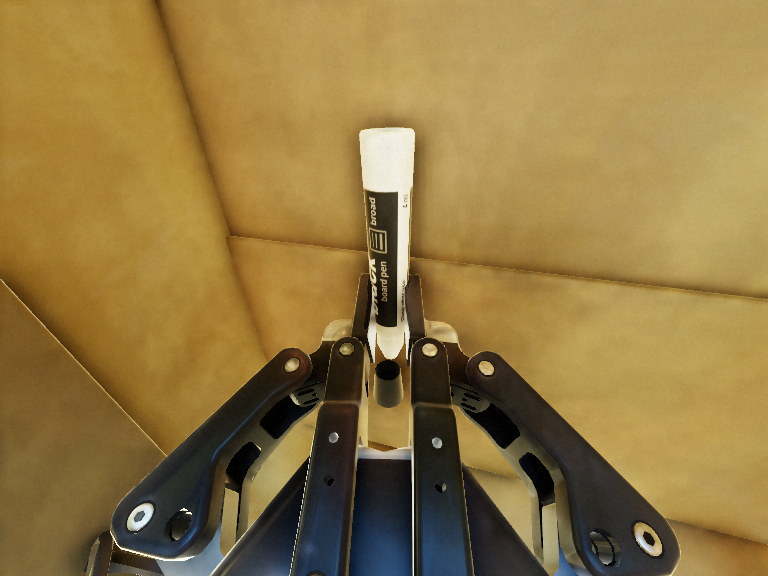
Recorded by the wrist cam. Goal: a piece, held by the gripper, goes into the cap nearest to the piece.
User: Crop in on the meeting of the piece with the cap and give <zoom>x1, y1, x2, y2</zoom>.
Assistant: <zoom>300, 260, 450, 410</zoom>
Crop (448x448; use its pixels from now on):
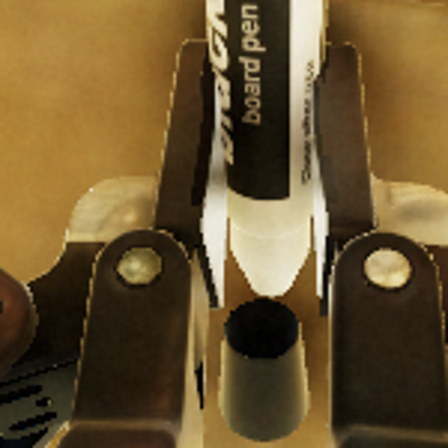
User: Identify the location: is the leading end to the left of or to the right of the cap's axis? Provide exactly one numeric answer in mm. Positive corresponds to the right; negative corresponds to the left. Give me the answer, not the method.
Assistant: 2
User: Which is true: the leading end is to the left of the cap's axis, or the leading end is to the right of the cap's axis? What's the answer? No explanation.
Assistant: Right
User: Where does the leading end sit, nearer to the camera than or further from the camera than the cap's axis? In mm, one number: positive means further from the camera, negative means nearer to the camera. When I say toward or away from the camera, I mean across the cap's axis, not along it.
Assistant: 1
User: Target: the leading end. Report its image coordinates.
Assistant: (271, 279)
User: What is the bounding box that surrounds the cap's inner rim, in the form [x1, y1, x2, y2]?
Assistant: [225, 300, 298, 360]
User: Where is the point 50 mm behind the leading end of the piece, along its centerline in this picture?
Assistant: (267, 60)
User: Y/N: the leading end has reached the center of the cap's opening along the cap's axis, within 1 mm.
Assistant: No
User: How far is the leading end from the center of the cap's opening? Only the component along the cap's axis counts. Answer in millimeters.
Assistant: 13 mm
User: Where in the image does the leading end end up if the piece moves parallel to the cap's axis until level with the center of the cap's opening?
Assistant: (272, 324)
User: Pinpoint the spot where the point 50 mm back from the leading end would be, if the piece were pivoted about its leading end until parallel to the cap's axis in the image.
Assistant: (266, 55)
